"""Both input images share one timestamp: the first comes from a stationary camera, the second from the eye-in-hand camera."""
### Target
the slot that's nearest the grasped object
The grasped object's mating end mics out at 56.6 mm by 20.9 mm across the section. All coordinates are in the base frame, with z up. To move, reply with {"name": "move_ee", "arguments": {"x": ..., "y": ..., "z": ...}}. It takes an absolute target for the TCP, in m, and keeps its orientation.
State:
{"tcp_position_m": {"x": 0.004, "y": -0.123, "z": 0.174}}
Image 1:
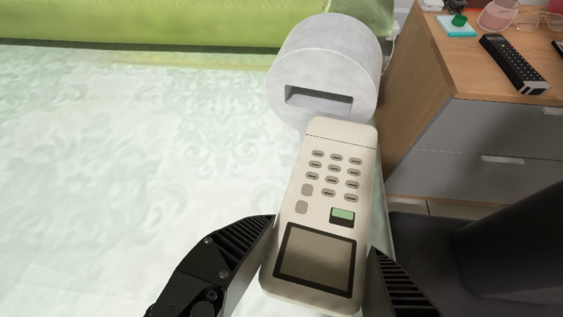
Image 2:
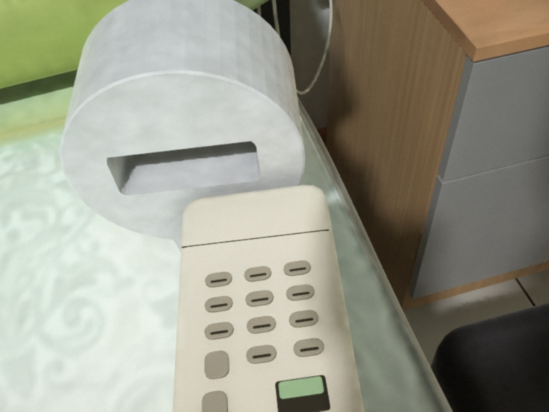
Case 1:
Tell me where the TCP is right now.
{"x": 0.004, "y": -0.123, "z": 0.174}
